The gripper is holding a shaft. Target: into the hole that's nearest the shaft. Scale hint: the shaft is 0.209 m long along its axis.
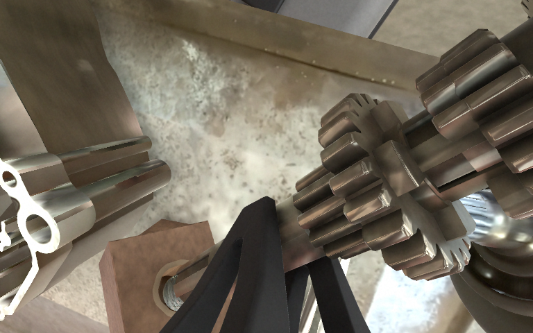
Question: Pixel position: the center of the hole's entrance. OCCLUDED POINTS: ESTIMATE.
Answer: (181, 287)
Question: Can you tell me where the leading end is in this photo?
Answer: (178, 293)
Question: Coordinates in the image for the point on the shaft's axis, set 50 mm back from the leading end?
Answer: (236, 262)
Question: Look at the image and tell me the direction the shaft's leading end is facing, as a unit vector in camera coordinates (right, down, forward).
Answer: [-0.63, 0.49, 0.61]
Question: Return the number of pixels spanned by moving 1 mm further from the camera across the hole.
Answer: 2.0
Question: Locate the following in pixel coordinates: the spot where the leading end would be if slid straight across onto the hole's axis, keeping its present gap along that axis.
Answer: (182, 286)
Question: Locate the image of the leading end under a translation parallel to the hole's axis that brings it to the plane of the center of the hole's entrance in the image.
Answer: (177, 293)
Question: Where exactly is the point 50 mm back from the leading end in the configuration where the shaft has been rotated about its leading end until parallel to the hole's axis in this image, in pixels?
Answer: (216, 273)
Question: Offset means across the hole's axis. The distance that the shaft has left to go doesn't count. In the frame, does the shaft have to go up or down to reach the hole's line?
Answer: It has to go up in the frame.
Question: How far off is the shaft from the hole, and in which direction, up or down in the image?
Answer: 1.8 mm down
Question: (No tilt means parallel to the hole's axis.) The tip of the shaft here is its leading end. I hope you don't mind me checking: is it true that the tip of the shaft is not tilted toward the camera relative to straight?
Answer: No
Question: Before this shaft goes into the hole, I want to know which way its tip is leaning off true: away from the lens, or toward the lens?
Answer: Toward the lens
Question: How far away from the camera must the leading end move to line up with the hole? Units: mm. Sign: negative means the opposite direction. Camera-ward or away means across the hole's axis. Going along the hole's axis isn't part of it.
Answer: 2.9
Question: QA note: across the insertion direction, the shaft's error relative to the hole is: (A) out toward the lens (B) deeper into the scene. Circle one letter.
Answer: A
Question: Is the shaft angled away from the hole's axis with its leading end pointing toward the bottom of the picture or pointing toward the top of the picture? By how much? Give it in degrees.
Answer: 0°
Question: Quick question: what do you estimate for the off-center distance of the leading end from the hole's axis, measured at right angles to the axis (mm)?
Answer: 3.4 mm
